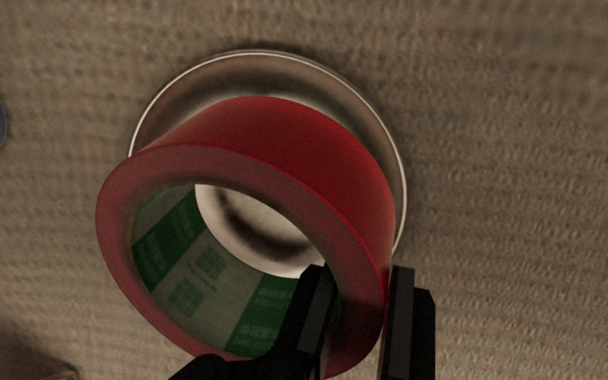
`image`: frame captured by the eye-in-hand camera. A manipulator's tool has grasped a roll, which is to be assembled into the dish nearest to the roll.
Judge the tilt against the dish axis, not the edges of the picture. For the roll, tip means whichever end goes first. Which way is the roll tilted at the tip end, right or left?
Right

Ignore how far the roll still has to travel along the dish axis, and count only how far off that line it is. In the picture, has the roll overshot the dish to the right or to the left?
It has overshot to the right.

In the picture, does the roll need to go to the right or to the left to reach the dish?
It needs to go to the left.

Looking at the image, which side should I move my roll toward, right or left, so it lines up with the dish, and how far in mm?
Left, 10.8 mm

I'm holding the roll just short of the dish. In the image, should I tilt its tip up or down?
Down

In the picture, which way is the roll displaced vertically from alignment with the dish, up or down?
Up

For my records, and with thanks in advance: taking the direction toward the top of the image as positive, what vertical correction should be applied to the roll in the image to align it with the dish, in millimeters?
-3.1 mm
